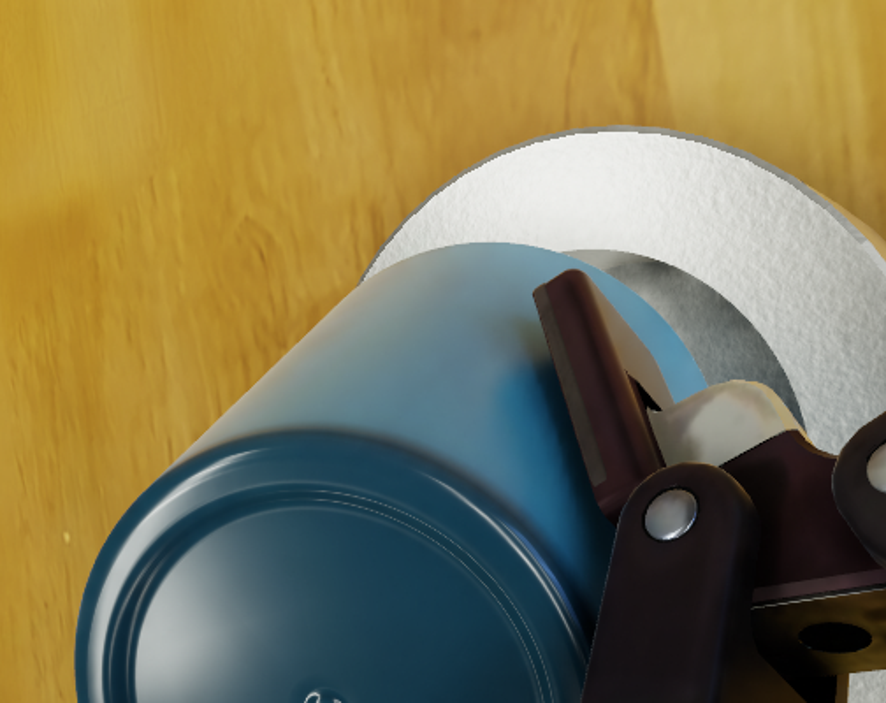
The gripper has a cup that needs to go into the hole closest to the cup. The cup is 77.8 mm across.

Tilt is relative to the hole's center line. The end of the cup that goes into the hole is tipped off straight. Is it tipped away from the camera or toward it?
away
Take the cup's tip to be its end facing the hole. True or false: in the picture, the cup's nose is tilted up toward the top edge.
True
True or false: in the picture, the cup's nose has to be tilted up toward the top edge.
False
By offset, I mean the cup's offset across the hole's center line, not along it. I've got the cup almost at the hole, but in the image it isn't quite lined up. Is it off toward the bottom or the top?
top
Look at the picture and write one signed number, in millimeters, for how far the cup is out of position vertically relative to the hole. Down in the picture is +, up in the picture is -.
-4.0 mm
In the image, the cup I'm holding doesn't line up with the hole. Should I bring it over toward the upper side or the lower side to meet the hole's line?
lower
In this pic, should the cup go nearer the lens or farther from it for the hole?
Nearer
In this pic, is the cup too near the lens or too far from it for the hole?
Too far
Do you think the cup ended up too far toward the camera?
No
